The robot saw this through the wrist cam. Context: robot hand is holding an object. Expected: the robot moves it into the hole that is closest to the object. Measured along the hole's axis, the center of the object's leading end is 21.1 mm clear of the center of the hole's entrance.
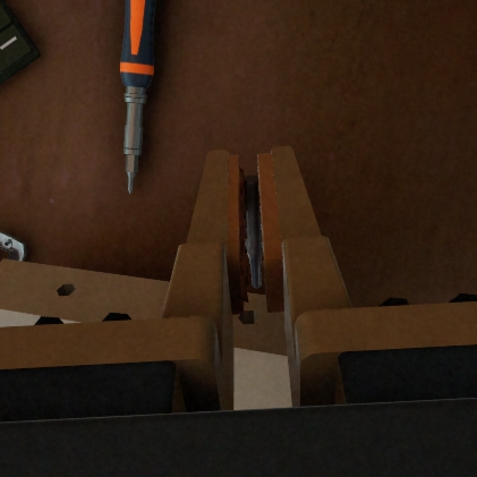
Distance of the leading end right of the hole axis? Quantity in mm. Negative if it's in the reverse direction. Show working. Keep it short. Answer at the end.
Leading end at [256, 286], hole at [248, 317]
Gap along the axis ≈ 21.1 mm
Pushed straight in, it lands at [260, 345]
Its miss has a component of 10.2 px right
Scale that way ≈ 3.75 px/mm
Offset = 10.2 / 3.75 = 2.7 mm
=> 2.7
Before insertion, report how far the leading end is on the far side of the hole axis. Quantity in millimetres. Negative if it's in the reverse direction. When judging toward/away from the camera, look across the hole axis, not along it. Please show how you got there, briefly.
Leading end at [256, 286], hole at [248, 317]
Gap along the axis ≈ 21.1 mm
Pushed straight in, it lands at [260, 345]
Its miss has a component of 28.7 px closer to the camera
Scale that way ≈ 2.86 px/mm
Offset = 28.7 / 2.86 = 10.0 mm
=> -10.0
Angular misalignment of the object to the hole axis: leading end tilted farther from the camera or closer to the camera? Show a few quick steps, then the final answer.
If it were straight, the object would be seen about 46° from end-on
It's seen about 54° from end-on
Its back end leans 54 - 46 = 8° farther from the camera, so its leading end points closer to the camera
=> Closer
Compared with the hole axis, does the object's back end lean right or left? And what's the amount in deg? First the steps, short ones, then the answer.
Leading end at [256, 286]
20 mm back along its center line: [253, 211]
If it were straight, that would be at [251, 219]
The difference has a component of 2.2 px right
At about 4.63 px/mm, that's 2.2 / 4.63 = 0.5 mm
Its back end leans asin(0.5 / 20) = 1° that way, so its leading end points left
=> 1° right
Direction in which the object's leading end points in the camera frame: [0.04, 0.87, 0.50]
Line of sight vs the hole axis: 43°
